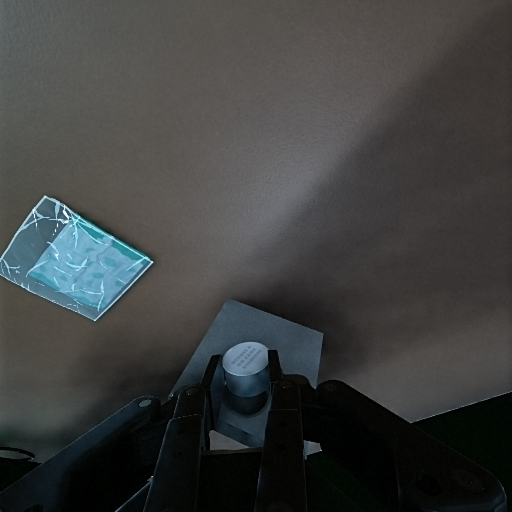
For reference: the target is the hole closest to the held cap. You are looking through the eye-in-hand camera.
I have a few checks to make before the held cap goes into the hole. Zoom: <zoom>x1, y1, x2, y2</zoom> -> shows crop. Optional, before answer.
<zoom>200, 330, 310, 440</zoom>
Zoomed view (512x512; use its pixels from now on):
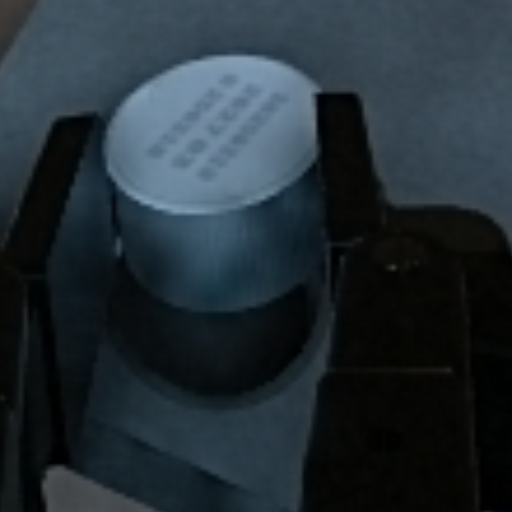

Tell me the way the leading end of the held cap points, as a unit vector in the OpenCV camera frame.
[0.12, 0.95, 0.29]

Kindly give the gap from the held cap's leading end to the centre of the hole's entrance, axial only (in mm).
18

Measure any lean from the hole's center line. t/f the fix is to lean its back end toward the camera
true

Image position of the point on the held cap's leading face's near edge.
(193, 310)

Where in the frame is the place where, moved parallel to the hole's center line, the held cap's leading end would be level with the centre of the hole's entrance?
(215, 277)

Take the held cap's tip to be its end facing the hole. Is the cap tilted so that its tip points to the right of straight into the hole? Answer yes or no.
yes

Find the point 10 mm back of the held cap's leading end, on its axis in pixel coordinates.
(221, 159)

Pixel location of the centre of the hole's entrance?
(216, 277)

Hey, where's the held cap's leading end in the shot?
(231, 219)

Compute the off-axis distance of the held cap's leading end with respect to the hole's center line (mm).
0
